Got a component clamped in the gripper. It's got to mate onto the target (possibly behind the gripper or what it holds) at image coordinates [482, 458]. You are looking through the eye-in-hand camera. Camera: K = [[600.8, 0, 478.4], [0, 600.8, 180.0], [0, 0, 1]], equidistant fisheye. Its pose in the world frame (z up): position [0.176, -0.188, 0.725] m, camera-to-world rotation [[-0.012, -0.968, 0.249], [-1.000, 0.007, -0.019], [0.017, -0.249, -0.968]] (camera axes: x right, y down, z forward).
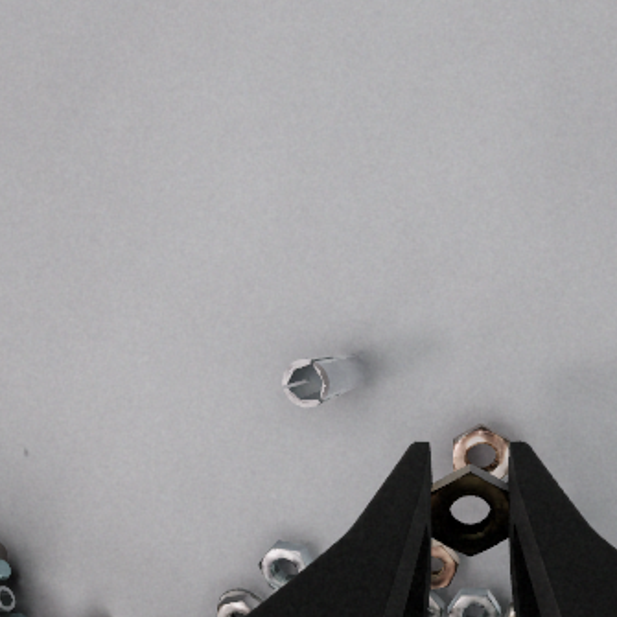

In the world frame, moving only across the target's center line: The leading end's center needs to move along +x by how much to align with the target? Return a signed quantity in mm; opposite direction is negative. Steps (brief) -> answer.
Move right ≈ 3.4 mm, along [-0.01, -1.00, 0.00]
Move toward the bottom of the picture ≈ 1.7 mm, along [-1.00, 0.01, 0.00]
x: 3.4 × -0.01 + 1.7 × -1.0 = -1.7 mm
So: -1.7
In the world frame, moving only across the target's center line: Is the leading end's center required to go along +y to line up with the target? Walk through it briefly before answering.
Move right ≈ 3.4 mm, along [-0.01, -1.00, 0.00]
Move toward the bottom of the picture ≈ 1.7 mm, along [-1.00, 0.01, 0.00]
y: 3.4 × -1.0 + 1.7 × 0.01 = -3.4 mm
So: No
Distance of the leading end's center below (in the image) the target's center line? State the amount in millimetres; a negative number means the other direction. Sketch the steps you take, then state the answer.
Leading end at (470,504), target at (482,458)
Gap along the axis ≈ 51.3 mm
Pushed straight on, it lands at (469,452)
Its miss has a component of 5.9 px toward the top of the picture
Scale that way ≈ 3.48 px/mm
Offset = 5.9 / 3.48 = 1.7 mm
So: -1.7
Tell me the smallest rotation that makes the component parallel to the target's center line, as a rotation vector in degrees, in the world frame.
[0, 1, 0]
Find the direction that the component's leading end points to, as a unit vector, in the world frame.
[0.03, 0.00, -1.00]
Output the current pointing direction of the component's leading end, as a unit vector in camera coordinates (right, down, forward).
[-0.02, 0.22, 0.97]
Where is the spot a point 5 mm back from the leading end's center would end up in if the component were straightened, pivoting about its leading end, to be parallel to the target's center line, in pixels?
(470,512)
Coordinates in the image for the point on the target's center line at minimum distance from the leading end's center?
(488,512)
